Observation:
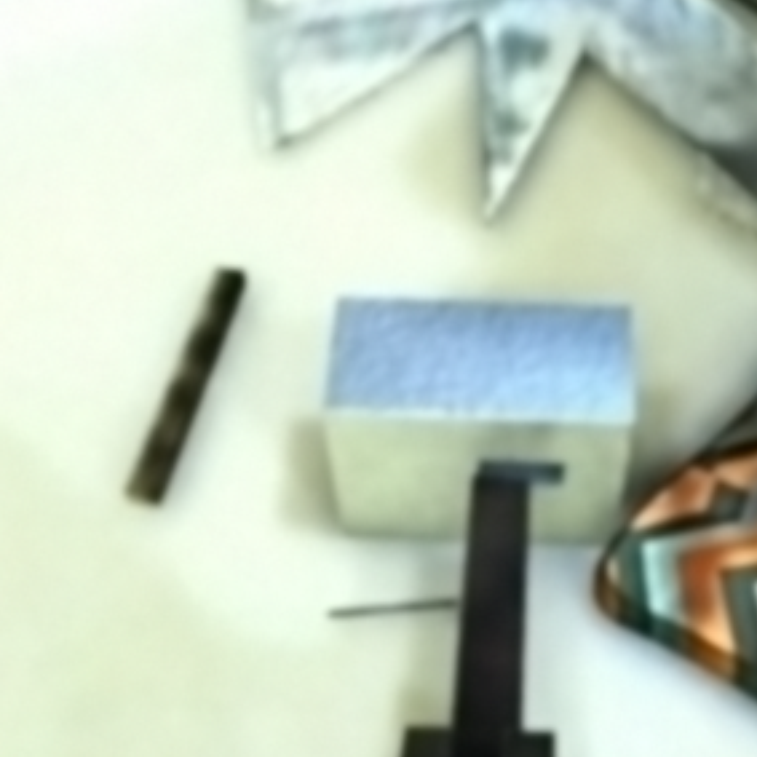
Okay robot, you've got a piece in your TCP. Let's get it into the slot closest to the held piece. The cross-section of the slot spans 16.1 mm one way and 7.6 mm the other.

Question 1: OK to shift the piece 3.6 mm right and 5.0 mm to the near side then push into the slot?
Not yet. That move goes the wrong way. Tilt the piece's tail end 11° to the far side, pivoting on its leading end. Roll it 11° counterclockwise, as seen from its tail end. Move the piece 3.6 mm right and 5.0 mm to the far side. Then slide it straight in.

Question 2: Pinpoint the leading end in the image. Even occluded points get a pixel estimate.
x=500, y=479

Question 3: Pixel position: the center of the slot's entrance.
x=520, y=473

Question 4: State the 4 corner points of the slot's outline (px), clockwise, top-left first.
x=476, y=459, x=566, y=463, x=564, y=486, x=476, y=483

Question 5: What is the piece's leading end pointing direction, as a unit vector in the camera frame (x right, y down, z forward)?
[0.04, -0.75, 0.66]

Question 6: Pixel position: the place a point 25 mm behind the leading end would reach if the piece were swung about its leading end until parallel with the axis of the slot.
x=495, y=603

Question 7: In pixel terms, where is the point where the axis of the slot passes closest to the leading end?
x=520, y=495

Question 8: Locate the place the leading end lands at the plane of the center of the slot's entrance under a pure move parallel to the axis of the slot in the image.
x=501, y=456

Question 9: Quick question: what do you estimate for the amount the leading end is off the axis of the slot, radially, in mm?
6.2

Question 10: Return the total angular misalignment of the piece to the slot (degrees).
11
